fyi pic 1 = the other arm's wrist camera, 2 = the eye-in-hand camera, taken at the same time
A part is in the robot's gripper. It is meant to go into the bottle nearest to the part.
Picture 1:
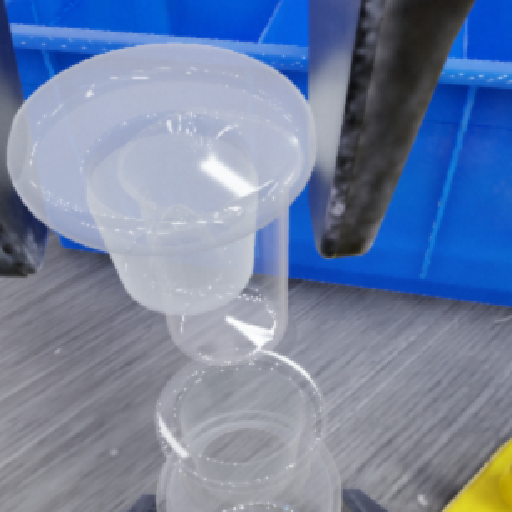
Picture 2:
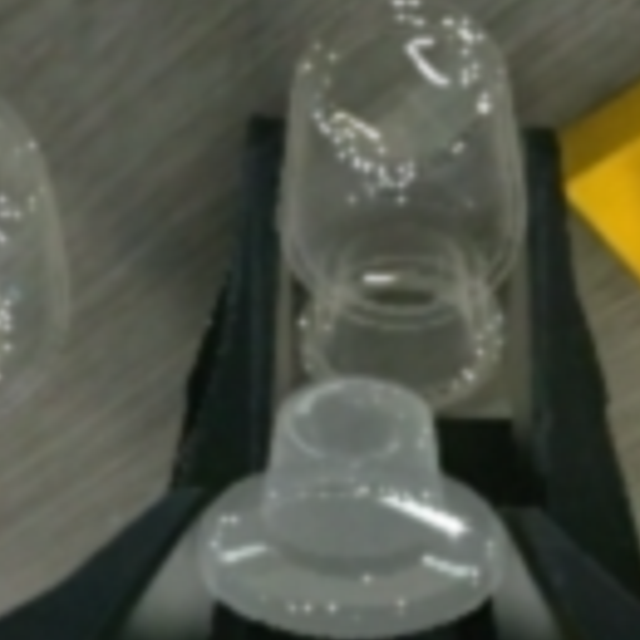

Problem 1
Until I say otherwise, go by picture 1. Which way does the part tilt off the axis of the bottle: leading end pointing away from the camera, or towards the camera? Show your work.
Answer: Leading end at (187, 264)
20 mm back along its center line: (165, 142)
If it were straight, that would be at (164, 134)
The difference has a component of 7.4 px towards the camera
At about 4.08 px/mm, that's 7.4 / 4.08 = 1.8 mm
Its back end leans asin(1.8 / 20) = 5° that way, so its leading end points away from the camera
Answer: away
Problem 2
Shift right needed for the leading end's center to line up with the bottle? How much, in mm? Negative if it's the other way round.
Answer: 5.7
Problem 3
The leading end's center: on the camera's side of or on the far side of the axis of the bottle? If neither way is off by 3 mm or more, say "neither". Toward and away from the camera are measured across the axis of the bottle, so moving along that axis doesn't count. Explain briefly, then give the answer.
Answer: Picture 1: leading end at (187, 264), bottle at (240, 409)
Picture 2: leading end at (355, 424), bottle at (401, 347)
Let g be the gap along the axis, d the offset away from picture 1's camera, and s the offset to the right in picture 1
s ≈ -5.7 mm
In picture 1 it looks 23.9 mm out along the axis: 0.61 g + 0.79 d + 0.04 s = 23.9
In picture 2 it looks 10.6 mm out along the axis: 0.7 g - 0.72 d - 0.05 s = 10.6
Solving: g = 25.7 mm, d = 10.7 mm
Answer: far side
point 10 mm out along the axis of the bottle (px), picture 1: (236, 374)
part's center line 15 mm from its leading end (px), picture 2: (352, 519)
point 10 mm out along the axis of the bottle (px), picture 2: (401, 392)
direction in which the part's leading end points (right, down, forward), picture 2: [0.00, -0.76, 0.66]
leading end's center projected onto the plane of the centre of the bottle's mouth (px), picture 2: (360, 299)
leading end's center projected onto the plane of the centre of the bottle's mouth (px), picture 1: (205, 371)
